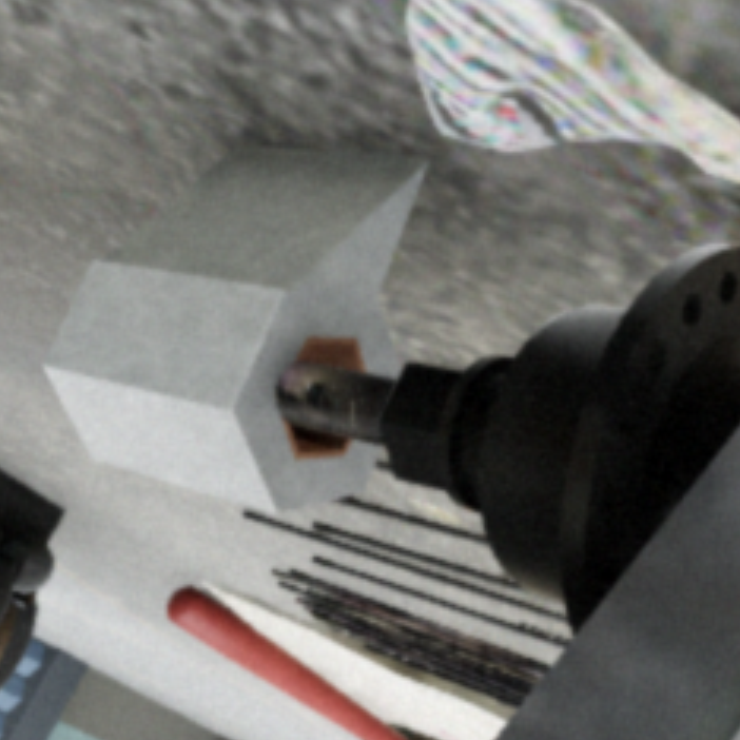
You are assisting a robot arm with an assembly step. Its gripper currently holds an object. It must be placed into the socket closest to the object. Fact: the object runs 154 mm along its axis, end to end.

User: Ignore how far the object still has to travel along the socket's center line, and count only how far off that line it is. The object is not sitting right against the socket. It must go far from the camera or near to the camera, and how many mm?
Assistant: Far from the camera, by 7.1 mm.
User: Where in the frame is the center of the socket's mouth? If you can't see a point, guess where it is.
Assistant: (326,398)
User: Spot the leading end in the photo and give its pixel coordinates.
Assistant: (294,392)
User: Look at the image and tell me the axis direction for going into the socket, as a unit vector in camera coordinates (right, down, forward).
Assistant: [-0.78, -0.18, 0.60]
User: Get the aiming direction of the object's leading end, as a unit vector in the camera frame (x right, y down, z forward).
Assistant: [-0.77, -0.18, 0.61]
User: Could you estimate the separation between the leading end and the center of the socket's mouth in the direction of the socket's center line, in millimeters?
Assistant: 1.5 mm
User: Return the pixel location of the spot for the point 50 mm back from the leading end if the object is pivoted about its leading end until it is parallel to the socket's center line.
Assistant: (670,475)
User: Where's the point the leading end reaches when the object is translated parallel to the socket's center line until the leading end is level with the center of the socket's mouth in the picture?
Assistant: (285,390)
